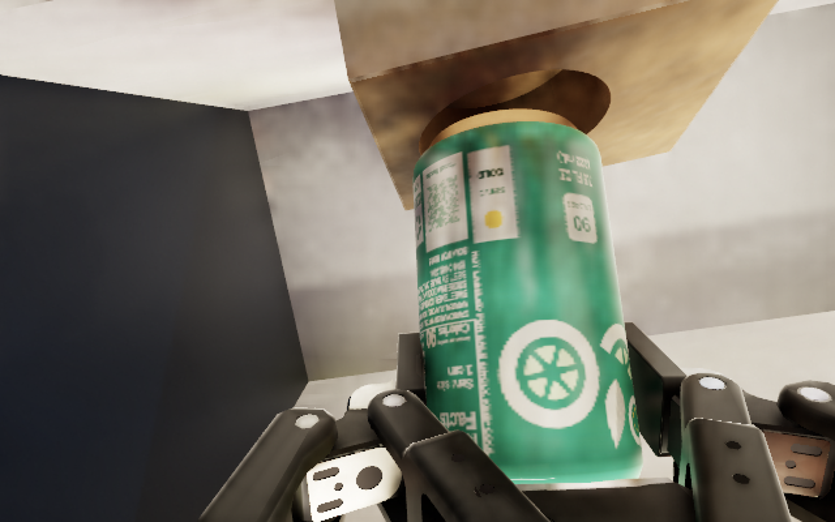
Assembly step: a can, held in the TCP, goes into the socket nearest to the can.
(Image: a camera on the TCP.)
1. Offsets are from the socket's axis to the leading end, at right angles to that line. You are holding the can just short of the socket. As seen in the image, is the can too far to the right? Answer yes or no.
No

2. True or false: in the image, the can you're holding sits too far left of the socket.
True

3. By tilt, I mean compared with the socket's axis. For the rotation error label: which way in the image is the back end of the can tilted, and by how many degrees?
Left, 8.3°

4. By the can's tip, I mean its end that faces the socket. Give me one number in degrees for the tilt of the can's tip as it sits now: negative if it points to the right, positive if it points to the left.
-8.3°
